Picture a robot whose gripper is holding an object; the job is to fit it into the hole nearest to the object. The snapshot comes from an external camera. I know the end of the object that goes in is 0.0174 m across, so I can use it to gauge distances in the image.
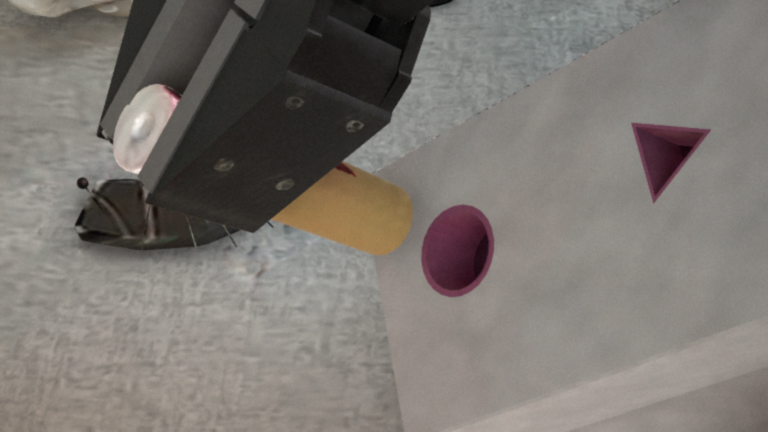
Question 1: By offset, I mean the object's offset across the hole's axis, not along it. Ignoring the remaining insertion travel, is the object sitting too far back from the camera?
Yes.

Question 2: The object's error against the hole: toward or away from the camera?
Away

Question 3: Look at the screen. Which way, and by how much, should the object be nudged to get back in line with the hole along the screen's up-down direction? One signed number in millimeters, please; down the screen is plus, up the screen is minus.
+3.0 mm

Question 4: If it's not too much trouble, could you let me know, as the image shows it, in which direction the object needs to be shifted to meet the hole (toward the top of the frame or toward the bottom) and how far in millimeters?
Toward the bottom of the frame, 3.0 mm

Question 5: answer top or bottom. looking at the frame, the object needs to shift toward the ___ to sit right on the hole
bottom

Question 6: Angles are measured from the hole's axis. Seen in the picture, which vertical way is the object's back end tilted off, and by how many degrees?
Up, 5°

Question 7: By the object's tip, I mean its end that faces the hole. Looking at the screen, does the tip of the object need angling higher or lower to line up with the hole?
Higher

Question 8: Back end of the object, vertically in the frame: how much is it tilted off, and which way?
5°, up
